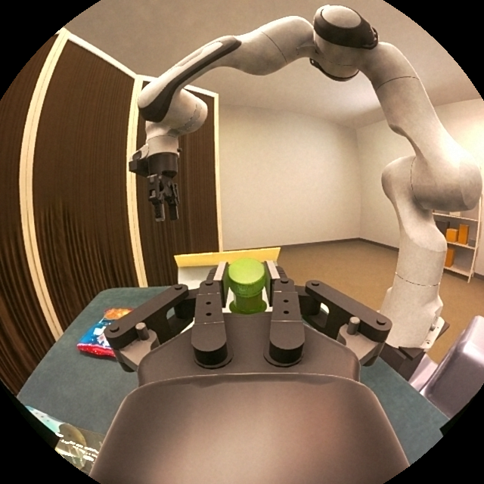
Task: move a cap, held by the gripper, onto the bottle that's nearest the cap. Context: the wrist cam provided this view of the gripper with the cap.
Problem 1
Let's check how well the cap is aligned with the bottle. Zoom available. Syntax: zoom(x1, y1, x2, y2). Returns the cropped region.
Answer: zoom(200, 240, 300, 340)
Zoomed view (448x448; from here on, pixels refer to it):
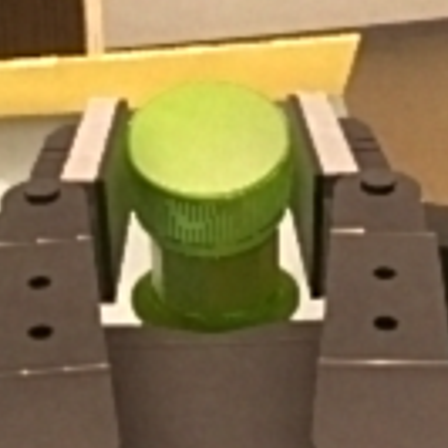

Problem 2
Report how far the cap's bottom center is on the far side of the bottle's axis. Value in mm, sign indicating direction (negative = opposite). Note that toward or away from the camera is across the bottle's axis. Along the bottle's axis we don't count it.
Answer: 0.1

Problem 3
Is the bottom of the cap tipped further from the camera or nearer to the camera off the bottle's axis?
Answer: Further

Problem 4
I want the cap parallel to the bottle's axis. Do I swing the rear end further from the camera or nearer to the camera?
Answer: Further
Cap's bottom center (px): (210, 191)
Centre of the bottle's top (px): (213, 229)
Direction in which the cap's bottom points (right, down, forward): [0.04, 0.78, 0.62]
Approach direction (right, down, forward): [0.03, 0.98, 0.21]
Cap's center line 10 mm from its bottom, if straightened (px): (208, 142)
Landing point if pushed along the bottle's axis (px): (211, 229)
